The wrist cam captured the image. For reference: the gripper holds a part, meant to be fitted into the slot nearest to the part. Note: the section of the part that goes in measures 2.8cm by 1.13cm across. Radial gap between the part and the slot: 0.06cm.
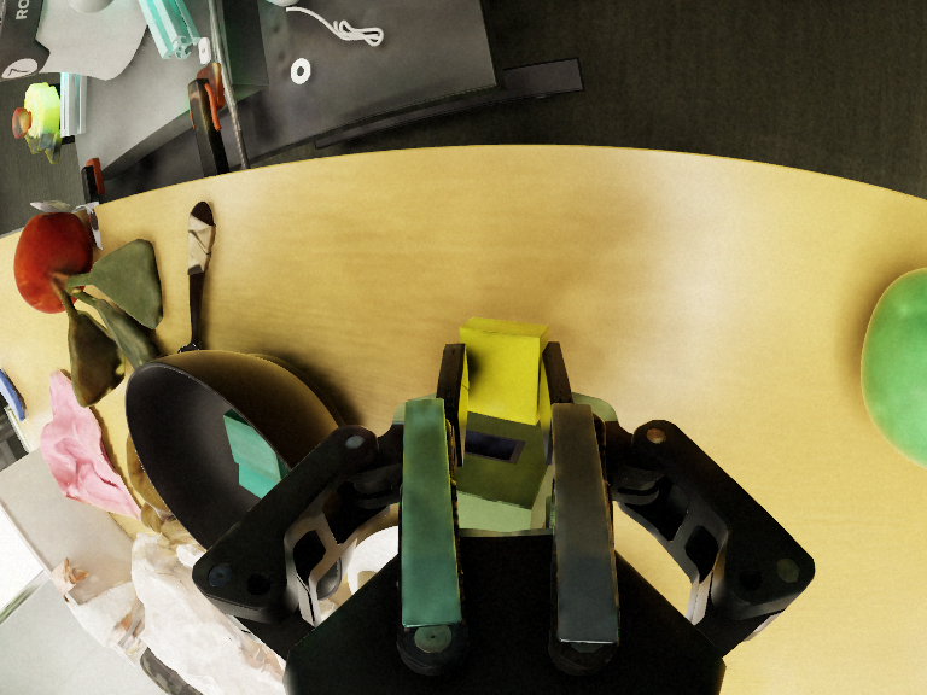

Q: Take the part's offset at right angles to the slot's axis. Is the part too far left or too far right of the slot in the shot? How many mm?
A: Right, 9.9 mm
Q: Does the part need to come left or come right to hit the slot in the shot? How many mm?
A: Left, 9.9 mm
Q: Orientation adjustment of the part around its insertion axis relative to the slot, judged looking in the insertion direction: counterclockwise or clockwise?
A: counterclockwise
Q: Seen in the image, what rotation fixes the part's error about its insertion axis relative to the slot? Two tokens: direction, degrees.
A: anticlockwise 5
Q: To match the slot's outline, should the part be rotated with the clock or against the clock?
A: against
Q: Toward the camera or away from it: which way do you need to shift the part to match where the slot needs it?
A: Away
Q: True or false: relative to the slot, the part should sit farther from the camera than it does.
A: True
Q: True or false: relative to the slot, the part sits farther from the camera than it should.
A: False
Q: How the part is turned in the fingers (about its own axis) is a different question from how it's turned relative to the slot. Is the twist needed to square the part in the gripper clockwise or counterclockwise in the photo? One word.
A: counterclockwise
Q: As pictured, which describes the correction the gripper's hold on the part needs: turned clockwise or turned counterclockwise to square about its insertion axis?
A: It needs to be turned counterclockwise.
